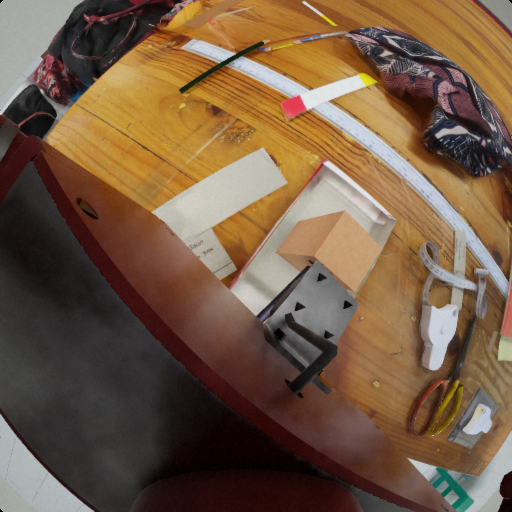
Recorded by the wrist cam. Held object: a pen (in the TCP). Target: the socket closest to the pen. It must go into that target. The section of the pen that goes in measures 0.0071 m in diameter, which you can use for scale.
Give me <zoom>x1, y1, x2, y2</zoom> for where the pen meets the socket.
<zoom>260, 240, 360, 340</zoom>
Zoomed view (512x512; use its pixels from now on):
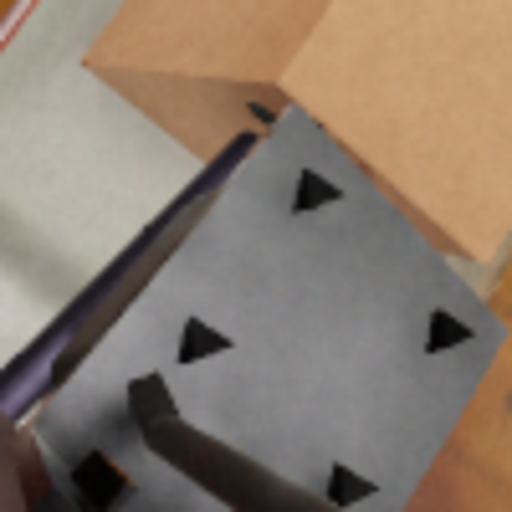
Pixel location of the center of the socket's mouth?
(276, 124)
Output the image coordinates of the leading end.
(261, 142)
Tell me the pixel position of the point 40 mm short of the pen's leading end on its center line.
(61, 345)
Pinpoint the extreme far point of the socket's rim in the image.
(273, 129)
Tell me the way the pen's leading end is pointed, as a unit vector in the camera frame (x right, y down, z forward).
[0.71, -0.70, 0.05]
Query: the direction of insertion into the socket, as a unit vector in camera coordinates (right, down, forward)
[0.60, -0.80, 0.09]
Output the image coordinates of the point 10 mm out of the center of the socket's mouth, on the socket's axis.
(236, 182)
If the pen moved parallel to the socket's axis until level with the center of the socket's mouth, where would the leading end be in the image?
(273, 125)
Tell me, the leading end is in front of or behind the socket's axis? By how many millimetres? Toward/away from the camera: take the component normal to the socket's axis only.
Hard to tell from this view: probably between 1.0 mm in front and 15.0 mm behind. I'd look again from closer, or from another side.
